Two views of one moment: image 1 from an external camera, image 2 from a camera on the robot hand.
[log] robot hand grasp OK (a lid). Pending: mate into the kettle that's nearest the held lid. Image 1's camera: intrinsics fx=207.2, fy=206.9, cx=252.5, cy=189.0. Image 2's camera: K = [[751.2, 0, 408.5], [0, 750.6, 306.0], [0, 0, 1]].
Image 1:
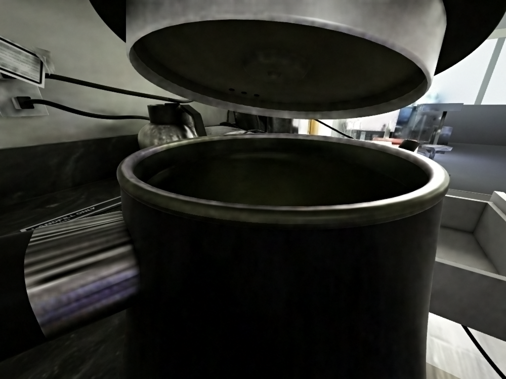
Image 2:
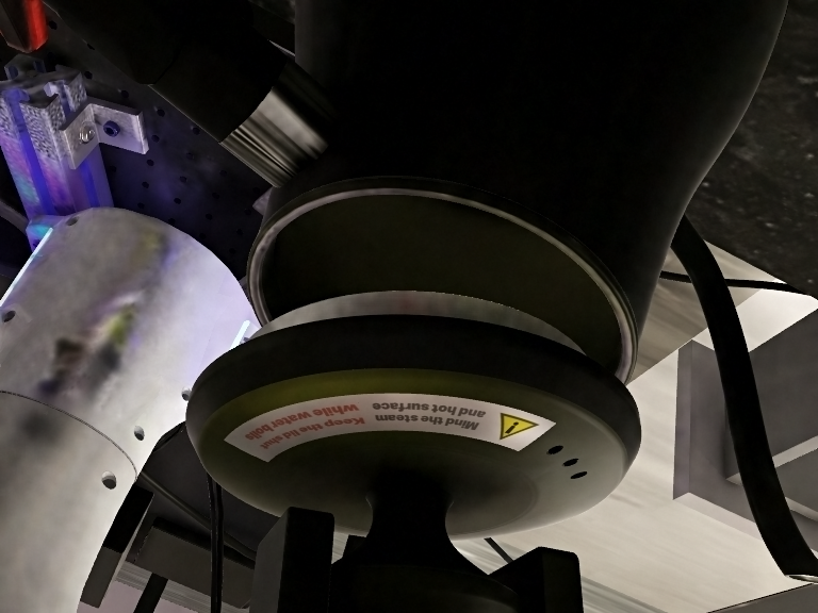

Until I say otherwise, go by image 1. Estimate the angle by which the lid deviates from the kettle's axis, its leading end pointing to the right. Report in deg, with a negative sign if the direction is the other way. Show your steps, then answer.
Leading end at x=271, y=96
20 mm back along its center line: x=281, y=15
If it were straight, that would be at x=274, y=6
The difference has a component of 8.2 px to the right
At about 4.01 px/mm, that's 8.2 / 4.01 = 2.0 mm
Its tail end leans asin(2.0 / 20) = 6° that way, so its leading end points to the left
=> -6
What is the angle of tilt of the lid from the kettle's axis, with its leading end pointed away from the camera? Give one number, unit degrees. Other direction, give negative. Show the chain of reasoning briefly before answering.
If it were straight, the lid would be seen about 92° from end-on
It's seen about 104° from end-on
Its tail end leans 104 - 92 = 12° further from the camera, so its leading end points nearer to the camera
=> -12
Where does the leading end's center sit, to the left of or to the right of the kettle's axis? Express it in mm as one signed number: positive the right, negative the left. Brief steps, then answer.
Leading end at x=271, y=96, kettle at x=272, y=149
Gap along the axis ≈ 14.7 mm
Pushed straight in, it lands at x=269, y=149
Its miss has a component of 2.8 px to the left
Scale that way ≈ 3.29 px/mm
Offset = 2.8 / 3.29 = 0.9 mm
=> -0.9
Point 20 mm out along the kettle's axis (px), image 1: x=275, y=74
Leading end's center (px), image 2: x=414, y=392
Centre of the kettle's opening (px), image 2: x=431, y=336
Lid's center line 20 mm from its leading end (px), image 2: x=410, y=491
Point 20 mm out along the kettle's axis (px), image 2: x=407, y=417
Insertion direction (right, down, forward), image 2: [0.25, -0.75, 0.61]
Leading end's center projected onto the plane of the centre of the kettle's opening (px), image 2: x=431, y=334
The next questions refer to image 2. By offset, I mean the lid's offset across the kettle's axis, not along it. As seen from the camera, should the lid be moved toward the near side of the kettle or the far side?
far
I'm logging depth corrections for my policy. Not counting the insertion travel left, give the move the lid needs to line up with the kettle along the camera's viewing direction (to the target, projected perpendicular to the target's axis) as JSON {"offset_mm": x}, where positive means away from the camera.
{"offset_mm": 0.8}
